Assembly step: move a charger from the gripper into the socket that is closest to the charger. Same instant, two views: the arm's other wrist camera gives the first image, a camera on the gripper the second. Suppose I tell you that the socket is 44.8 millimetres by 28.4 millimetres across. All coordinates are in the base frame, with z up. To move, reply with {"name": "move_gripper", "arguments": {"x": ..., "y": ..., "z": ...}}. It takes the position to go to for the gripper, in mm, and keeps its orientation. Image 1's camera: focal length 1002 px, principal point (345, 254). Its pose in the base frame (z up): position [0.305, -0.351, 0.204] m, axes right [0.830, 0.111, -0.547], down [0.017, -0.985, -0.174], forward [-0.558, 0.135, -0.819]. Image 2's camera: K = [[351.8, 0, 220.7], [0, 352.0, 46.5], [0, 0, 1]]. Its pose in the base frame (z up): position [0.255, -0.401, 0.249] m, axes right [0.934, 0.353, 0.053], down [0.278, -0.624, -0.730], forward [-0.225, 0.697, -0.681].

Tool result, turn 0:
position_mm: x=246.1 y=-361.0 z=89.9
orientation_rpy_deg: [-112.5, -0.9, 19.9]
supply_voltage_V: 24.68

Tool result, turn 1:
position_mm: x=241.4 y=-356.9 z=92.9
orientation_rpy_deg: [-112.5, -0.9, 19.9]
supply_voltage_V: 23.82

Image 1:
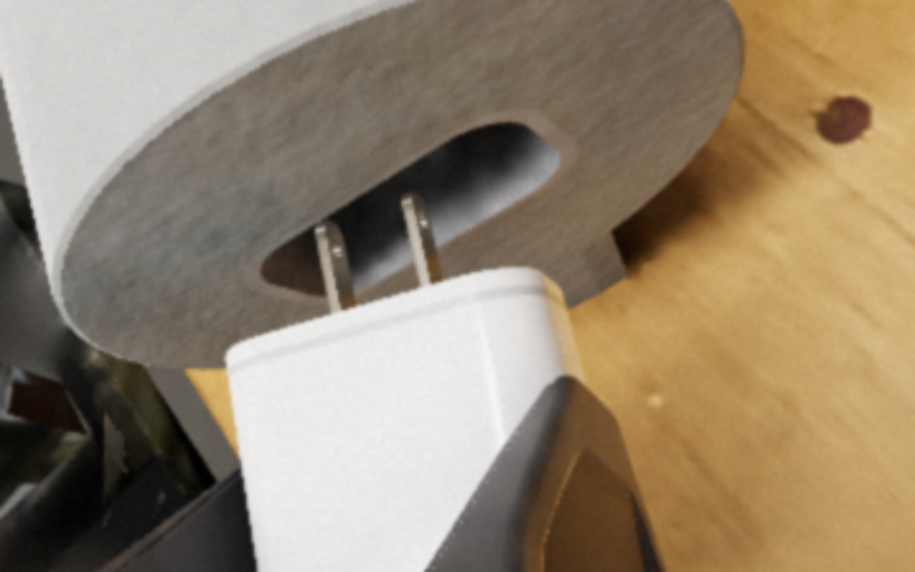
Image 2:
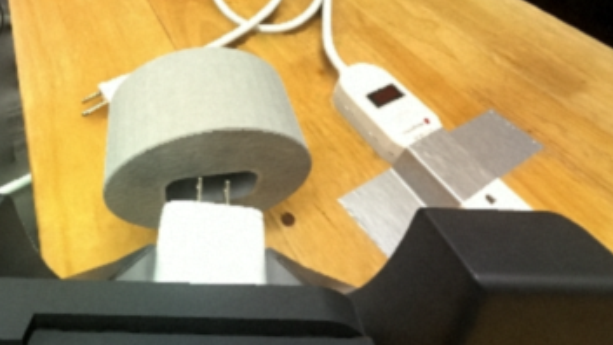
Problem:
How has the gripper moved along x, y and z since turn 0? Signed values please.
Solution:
x=-4.7 y=4.1 z=3.0
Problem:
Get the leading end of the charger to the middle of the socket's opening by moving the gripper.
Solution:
{"name": "move_gripper", "arguments": {"x": 240.8, "y": -355.7, "z": 80.8}}
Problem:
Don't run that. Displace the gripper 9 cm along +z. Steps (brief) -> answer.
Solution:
Now at x=241.4 y=-356.9 z=92.9
Move by x=0.0 y=0.0 z=90.0
x: 241.4 + 0.0 = 241.4
y: -356.9 + 0.0 = -356.9
z: 92.9 + 90.0 = 182.9
=> {"name": "move_gripper", "arguments": {"x": 241.4, "y": -356.9, "z": 182.9}}
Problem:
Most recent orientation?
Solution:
[-112.5, -0.9, 19.9]
